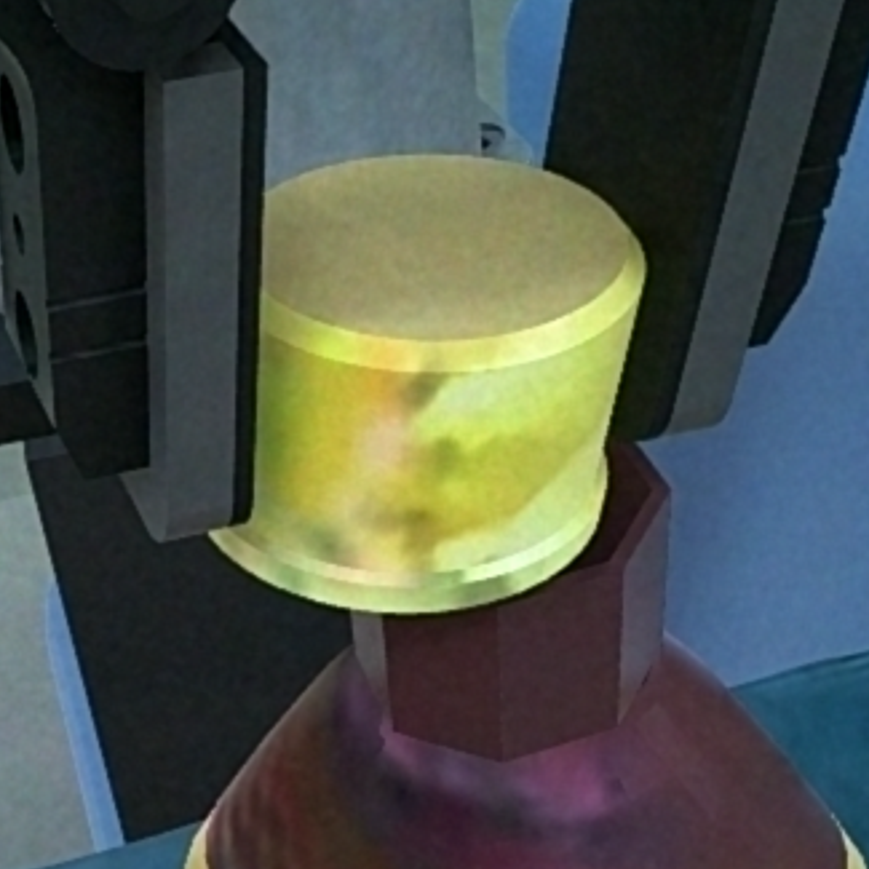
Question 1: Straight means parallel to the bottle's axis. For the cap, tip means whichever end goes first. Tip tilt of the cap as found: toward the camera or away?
As found, the tip is tilted 4° toward the camera.

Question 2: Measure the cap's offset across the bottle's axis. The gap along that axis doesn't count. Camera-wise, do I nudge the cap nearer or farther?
farther

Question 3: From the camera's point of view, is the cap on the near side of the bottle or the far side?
The near side.

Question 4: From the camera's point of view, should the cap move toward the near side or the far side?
Toward the far side.

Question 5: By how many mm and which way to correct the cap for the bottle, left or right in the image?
8.7 mm right

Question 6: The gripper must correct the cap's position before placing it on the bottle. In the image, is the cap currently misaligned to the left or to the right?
To the left

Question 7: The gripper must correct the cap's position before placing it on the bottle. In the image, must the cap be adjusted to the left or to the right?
To the right

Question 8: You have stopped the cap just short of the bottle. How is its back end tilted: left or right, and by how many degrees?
Right, 9°

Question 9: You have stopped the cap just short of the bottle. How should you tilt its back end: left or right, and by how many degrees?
Left, 9°
